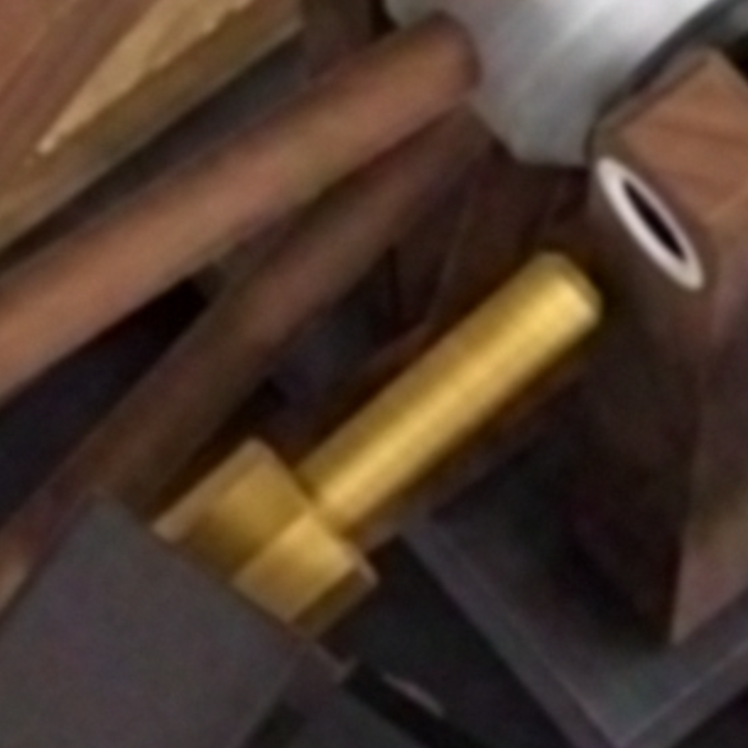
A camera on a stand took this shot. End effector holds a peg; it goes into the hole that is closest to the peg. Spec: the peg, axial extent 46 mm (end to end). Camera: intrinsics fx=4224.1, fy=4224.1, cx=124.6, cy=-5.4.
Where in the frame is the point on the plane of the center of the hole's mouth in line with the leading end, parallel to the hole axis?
(651, 223)
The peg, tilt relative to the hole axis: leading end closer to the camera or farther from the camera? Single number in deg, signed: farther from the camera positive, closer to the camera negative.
-9
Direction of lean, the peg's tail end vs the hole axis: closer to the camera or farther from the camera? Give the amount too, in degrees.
Farther, 9 deg
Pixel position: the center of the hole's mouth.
(651, 222)
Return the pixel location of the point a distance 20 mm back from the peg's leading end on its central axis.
(317, 508)
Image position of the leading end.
(581, 277)
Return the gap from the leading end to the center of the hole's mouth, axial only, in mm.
5 mm
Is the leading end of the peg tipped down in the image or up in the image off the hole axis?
Up
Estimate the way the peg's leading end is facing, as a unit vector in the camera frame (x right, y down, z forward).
[0.75, -0.66, 0.00]
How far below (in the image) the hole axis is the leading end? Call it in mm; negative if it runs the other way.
0
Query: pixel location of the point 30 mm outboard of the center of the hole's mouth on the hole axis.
(236, 542)
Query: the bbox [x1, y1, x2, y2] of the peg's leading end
[552, 243, 611, 310]
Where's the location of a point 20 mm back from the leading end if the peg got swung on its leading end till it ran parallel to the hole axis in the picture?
(304, 490)
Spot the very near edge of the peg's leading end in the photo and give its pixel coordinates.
(583, 276)
